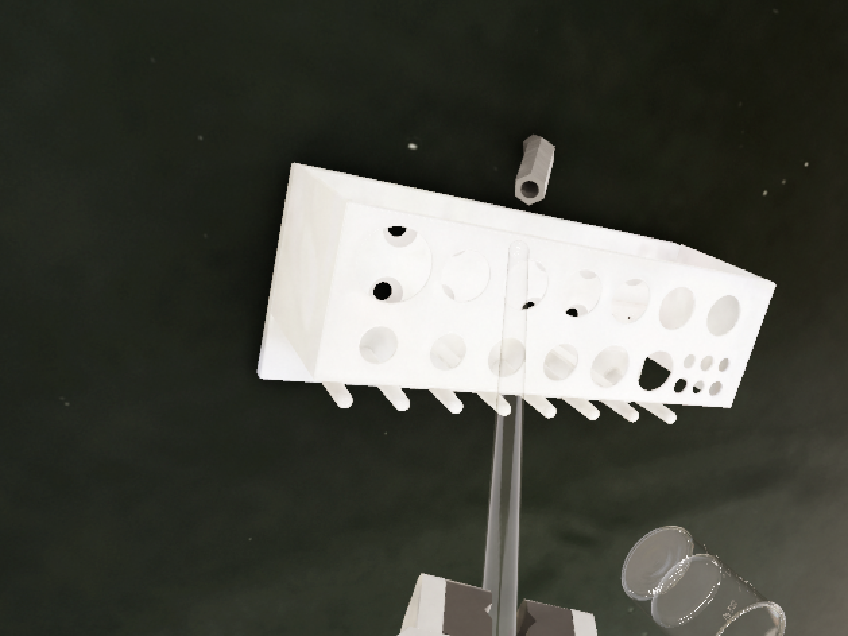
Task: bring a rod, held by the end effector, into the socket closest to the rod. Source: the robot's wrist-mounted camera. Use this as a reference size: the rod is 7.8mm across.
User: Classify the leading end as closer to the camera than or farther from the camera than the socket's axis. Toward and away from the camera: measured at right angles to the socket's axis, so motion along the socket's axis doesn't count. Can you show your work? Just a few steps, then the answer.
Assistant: Leading end at x=519, y=246, socket at x=529, y=189
Gap along the axis ≈ 70.5 mm
Pushed straight in, it lands at x=538, y=176
Its miss has a component of 14.8 px closer to the camera
Scale that way ≈ 2.09 px/mm
Offset = 14.8 / 2.09 = 7.1 mm
Answer: closer

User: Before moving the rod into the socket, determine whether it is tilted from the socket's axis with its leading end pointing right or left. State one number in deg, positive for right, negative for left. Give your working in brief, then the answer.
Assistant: Leading end at x=519, y=246
50 mm back along its center line: x=515, y=313
If it were straight, that would be at x=500, y=314
The difference has a component of 14.3 px right
At about 3.03 px/mm, that's 14.3 / 3.03 = 4.7 mm
Its rear end leans asin(4.7 / 50) = 5° that way, so its leading end points left
Answer: -5

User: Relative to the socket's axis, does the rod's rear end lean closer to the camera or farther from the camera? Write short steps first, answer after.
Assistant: Leading end at x=519, y=246
50 mm back along its center line: x=515, y=313
If it were straight, that would be at x=500, y=314
The difference has a component of 5.3 px closer to the camera
At about 2.57 px/mm, that's 5.3 / 2.57 = 2.1 mm
Its rear end leans asin(2.1 / 50) = 2° that way, so its leading end points farther from the camera
Answer: closer

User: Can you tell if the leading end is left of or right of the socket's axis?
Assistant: right

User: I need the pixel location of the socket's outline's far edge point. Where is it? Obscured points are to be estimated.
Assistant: x=527, y=198

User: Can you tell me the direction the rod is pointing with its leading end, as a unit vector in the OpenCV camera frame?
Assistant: [0.01, -0.58, 0.81]

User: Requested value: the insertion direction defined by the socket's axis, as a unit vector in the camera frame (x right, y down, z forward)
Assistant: [0.11, -0.59, 0.80]
